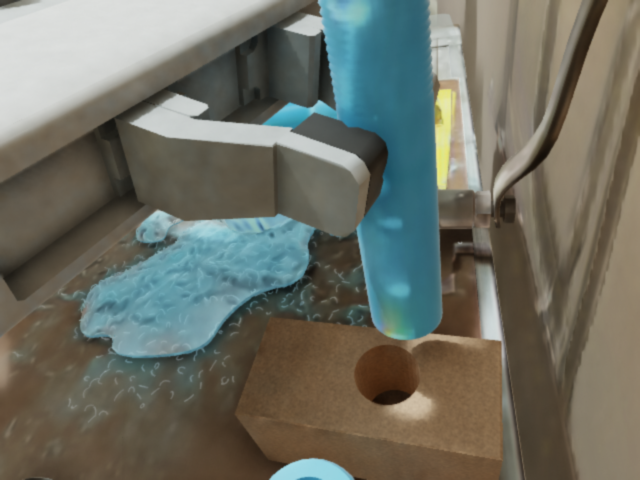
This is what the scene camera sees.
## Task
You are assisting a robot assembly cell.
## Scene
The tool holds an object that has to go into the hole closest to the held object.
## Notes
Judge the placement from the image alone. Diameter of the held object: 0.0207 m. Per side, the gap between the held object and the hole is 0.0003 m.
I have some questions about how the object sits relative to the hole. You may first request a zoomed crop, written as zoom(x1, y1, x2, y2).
zoom(250, 90, 640, 480)
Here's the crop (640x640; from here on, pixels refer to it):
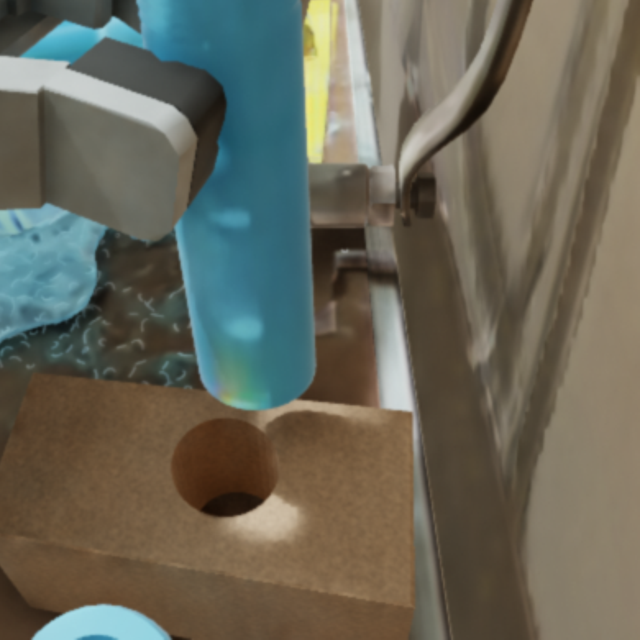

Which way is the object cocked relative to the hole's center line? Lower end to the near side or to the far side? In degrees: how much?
8 degrees to the near side

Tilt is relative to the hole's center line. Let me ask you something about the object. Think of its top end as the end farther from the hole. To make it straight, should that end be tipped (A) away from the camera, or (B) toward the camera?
B

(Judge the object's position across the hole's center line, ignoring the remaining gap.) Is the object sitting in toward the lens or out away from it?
out

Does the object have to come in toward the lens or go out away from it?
in
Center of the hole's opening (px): (224, 465)
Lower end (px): (256, 367)
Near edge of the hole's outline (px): (230, 517)
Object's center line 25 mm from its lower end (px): (245, 260)
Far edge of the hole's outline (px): (218, 418)
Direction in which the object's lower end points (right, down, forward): [0.18, 0.78, 0.60]
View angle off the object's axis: 43 degrees
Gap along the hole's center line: 24 mm
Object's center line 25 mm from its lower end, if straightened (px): (247, 276)
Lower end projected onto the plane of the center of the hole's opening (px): (263, 434)
